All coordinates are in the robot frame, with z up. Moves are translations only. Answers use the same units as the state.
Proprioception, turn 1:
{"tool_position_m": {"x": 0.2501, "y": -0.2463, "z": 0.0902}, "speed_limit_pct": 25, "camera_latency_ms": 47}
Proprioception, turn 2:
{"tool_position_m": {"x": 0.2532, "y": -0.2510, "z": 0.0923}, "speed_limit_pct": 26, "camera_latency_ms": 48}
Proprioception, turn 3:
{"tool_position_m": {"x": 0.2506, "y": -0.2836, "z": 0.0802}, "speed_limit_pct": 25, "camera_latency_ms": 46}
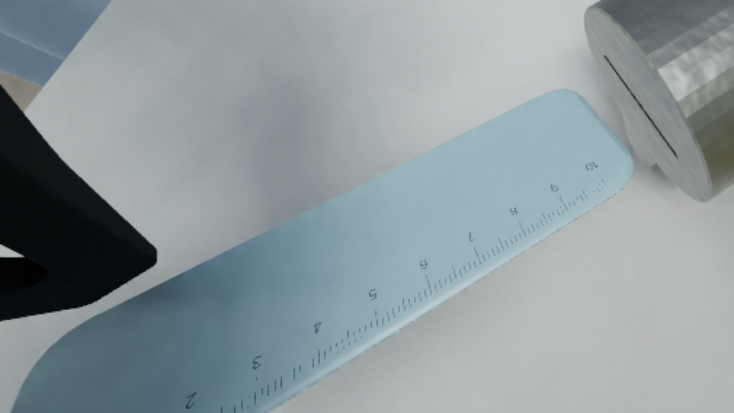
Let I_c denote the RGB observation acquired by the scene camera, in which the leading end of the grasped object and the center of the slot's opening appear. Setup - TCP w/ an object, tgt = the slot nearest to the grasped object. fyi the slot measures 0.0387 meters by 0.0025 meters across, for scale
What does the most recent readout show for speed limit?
25%
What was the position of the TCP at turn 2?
{"x": 0.2532, "y": -0.2510, "z": 0.0923}
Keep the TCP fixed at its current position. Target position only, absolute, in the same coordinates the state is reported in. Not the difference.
{"x": 0.2506, "y": -0.2836, "z": 0.0802}
